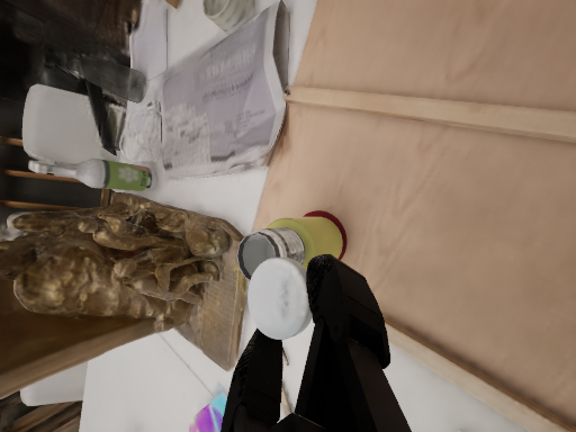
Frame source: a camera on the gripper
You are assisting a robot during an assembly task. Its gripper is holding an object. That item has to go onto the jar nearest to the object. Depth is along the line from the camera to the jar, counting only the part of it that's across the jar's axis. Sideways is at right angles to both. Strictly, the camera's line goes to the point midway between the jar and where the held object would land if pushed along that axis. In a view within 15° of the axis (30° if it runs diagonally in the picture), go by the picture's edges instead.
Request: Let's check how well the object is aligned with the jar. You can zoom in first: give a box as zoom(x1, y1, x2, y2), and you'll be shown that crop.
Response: zoom(170, 140, 450, 420)
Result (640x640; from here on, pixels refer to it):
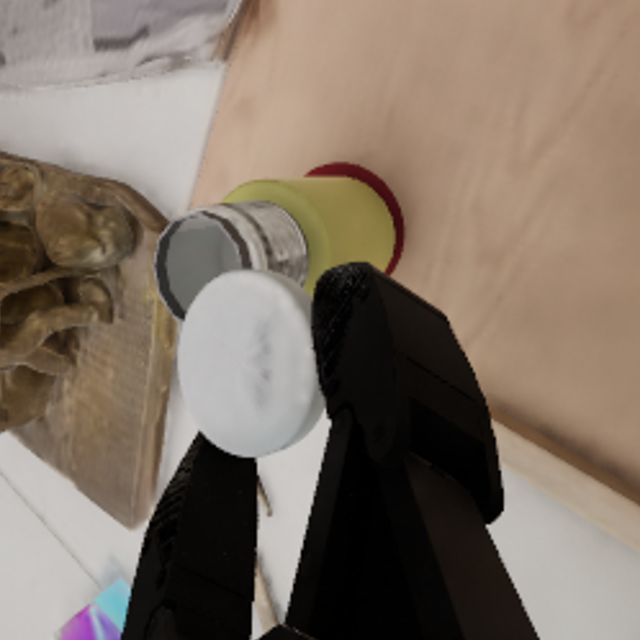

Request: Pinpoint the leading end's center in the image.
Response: (258, 356)

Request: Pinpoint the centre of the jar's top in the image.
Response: (195, 271)

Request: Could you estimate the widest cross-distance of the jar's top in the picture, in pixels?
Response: 118 px

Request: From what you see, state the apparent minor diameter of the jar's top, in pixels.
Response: 88 px

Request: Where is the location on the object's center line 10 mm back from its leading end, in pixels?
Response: (240, 359)

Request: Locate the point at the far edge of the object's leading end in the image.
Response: (197, 374)

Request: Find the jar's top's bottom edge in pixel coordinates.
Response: (214, 330)

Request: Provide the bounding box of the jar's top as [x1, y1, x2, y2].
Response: [153, 212, 243, 331]

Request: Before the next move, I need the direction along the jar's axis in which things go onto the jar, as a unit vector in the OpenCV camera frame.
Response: [0.54, -0.01, 0.84]

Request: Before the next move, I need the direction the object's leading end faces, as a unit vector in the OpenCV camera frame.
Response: [0.59, 0.19, 0.78]

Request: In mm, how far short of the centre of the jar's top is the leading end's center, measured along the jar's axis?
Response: 28 mm

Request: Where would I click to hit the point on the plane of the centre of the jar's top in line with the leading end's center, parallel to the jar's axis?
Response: (298, 335)

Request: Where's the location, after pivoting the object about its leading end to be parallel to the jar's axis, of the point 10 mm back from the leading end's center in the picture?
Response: (241, 365)

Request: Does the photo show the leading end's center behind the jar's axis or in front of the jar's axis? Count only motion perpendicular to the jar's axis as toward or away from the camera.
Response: in front

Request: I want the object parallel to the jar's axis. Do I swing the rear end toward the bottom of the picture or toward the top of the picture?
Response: down

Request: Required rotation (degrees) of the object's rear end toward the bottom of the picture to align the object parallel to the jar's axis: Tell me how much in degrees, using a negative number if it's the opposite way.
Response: 13
